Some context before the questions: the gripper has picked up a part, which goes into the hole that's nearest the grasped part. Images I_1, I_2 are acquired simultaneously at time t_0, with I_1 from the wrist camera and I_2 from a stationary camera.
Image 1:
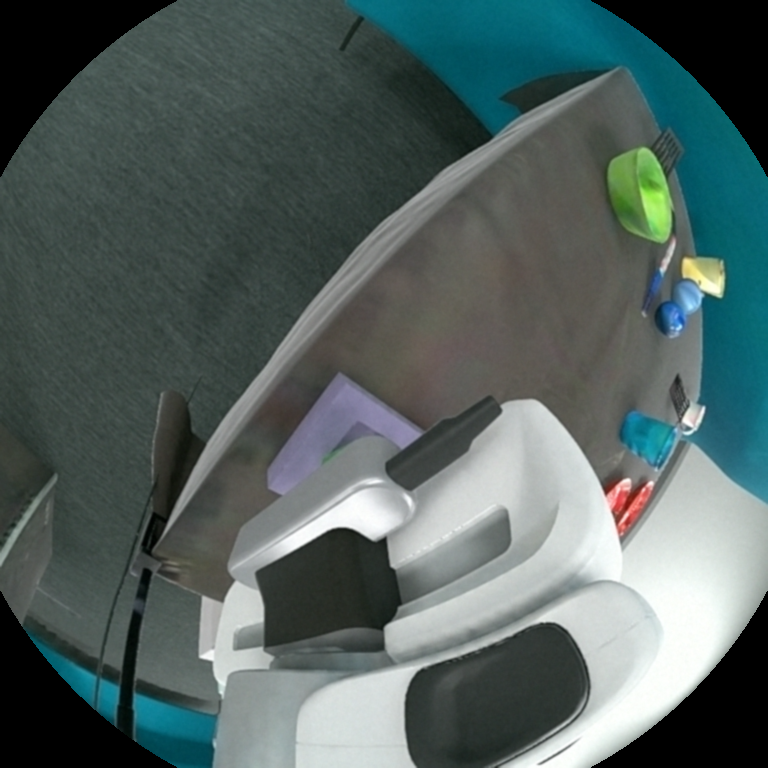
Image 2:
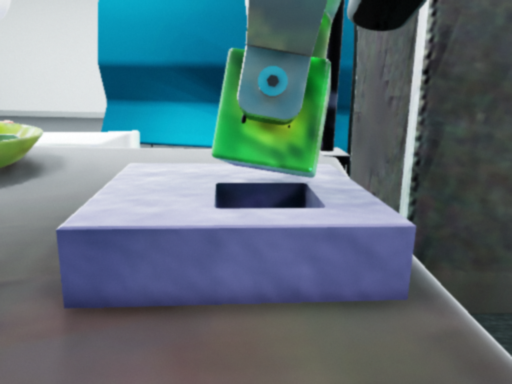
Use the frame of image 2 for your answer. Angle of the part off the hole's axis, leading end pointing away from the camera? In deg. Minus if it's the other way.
-14
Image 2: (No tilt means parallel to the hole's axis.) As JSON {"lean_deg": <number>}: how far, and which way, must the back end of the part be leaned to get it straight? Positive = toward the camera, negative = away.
{"lean_deg": 14}
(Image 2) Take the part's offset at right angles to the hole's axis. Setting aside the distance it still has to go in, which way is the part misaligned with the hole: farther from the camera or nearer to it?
Farther
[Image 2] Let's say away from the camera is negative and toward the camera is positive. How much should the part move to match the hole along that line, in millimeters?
+7 mm
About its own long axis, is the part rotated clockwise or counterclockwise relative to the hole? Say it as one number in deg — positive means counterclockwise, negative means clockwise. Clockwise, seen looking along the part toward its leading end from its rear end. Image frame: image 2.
-16
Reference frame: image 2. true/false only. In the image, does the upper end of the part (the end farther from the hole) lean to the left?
false
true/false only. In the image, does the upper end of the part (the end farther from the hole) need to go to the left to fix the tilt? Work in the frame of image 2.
true
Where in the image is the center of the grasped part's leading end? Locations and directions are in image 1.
(356, 463)
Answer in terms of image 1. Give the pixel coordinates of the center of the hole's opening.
(360, 450)
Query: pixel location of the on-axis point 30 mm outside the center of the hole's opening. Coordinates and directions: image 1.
(375, 477)
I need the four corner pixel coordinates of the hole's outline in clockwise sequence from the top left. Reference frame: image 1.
(356, 419), (394, 442), (364, 478), (325, 458)
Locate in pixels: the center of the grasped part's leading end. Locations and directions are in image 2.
(266, 168)
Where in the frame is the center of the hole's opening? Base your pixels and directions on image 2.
(265, 194)
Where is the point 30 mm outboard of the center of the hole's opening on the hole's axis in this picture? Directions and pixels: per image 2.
(268, 101)
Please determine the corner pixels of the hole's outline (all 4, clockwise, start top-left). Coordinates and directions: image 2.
(215, 182), (305, 182), (328, 208), (214, 208)
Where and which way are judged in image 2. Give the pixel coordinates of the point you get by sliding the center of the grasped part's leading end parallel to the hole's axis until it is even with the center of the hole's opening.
(266, 189)
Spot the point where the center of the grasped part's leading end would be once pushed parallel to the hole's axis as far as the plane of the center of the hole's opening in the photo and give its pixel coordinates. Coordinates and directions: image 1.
(353, 457)
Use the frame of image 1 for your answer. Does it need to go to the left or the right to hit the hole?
right
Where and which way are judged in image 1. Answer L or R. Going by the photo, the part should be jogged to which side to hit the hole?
R
